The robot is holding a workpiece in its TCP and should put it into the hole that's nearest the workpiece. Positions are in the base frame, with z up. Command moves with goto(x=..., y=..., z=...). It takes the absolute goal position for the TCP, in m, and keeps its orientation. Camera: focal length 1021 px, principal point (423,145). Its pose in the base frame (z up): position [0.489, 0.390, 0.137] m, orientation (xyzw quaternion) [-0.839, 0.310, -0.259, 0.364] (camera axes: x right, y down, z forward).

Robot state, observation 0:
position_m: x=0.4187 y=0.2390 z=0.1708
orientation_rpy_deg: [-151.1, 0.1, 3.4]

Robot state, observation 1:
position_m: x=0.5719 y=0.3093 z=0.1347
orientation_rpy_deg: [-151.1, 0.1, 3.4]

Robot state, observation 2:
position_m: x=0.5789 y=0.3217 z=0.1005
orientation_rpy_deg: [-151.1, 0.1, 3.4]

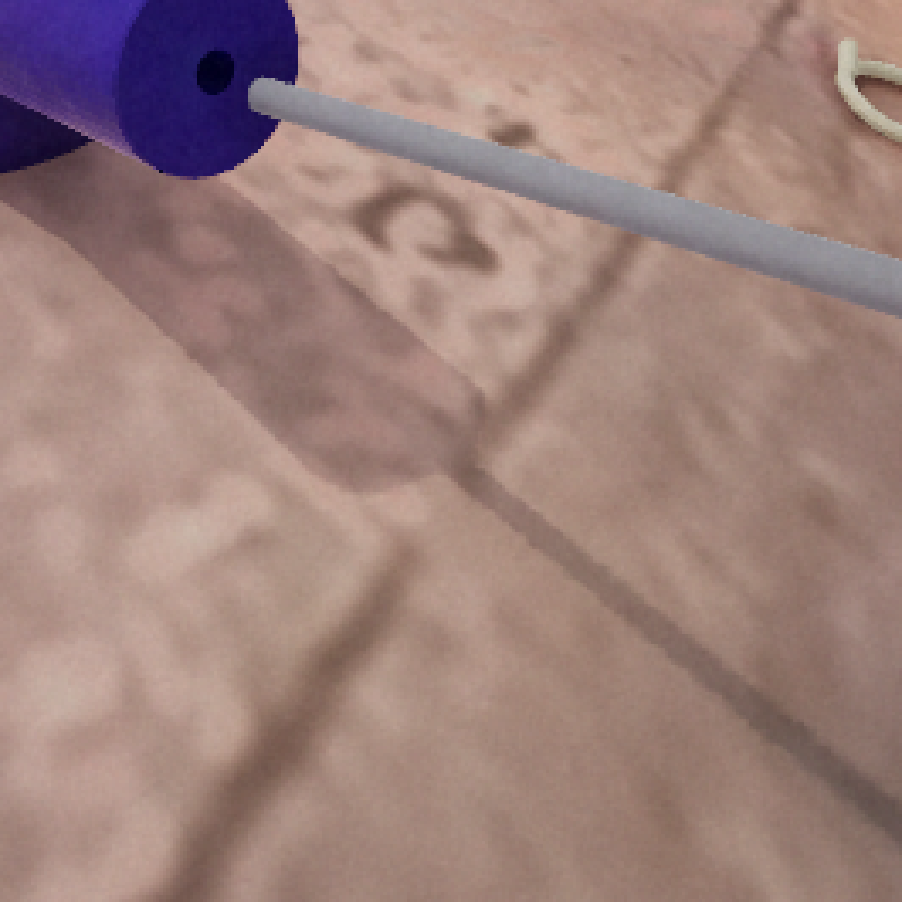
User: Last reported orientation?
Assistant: [-151.1, 0.1, 3.4]
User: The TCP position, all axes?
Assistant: x=0.5789 y=0.3217 z=0.1005
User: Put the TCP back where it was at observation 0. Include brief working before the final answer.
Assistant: Now at x=0.5789 y=0.3217 z=0.1005
Move by x=-0.1602 y=-0.0827 z=0.0703
x: 0.5789 - 0.1602 = 0.4187
y: 0.3217 - 0.0827 = 0.2390
z: 0.1005 + 0.0703 = 0.1708
Answer: goto(x=0.4187, y=0.2390, z=0.1708)
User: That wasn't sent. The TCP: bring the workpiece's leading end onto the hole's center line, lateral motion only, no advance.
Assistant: goto(x=0.5771, y=0.3223, z=0.1024)
